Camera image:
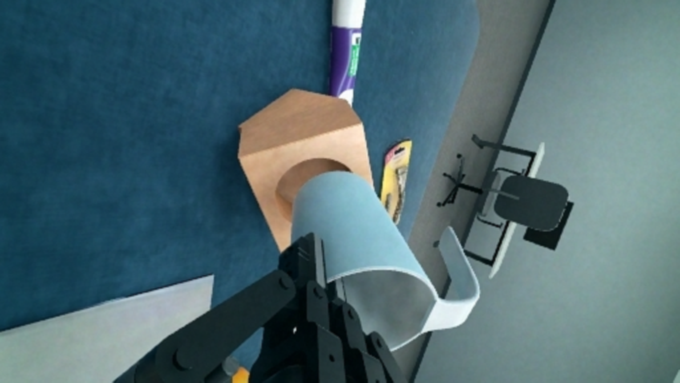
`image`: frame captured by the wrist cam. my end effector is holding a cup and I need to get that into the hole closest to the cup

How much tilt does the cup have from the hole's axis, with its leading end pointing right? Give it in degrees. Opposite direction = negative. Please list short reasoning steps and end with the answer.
Leading end at [334, 205]
50 mm back along its center line: [346, 251]
If it were straight, that would be at [348, 250]
The difference has a component of 2.7 px left
At about 1.52 px/mm, that's 2.7 / 1.52 = 1.8 mm
Its tail end leans asin(1.8 / 50) = 2° that way, so its leading end points right
=> +2

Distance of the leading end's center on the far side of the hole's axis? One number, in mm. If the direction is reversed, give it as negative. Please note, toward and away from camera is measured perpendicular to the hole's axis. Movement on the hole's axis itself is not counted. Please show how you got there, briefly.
Leading end at [334, 205], hole at [317, 195]
Gap along the axis ≈ 22.5 mm
Pushed straight in, it lands at [329, 190]
Its miss has a component of 2.0 px to the near side
Scale that way ≈ 0.97 px/mm
Offset = 2.0 / 0.97 = 2.1 mm
=> -2.1

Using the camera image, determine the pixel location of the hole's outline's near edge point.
[306, 159]

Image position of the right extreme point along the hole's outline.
[358, 184]

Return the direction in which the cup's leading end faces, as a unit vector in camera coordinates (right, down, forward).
[-0.17, -0.56, 0.81]

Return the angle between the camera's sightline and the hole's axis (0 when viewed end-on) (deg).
35 degrees

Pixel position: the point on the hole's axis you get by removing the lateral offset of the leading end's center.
[321, 211]
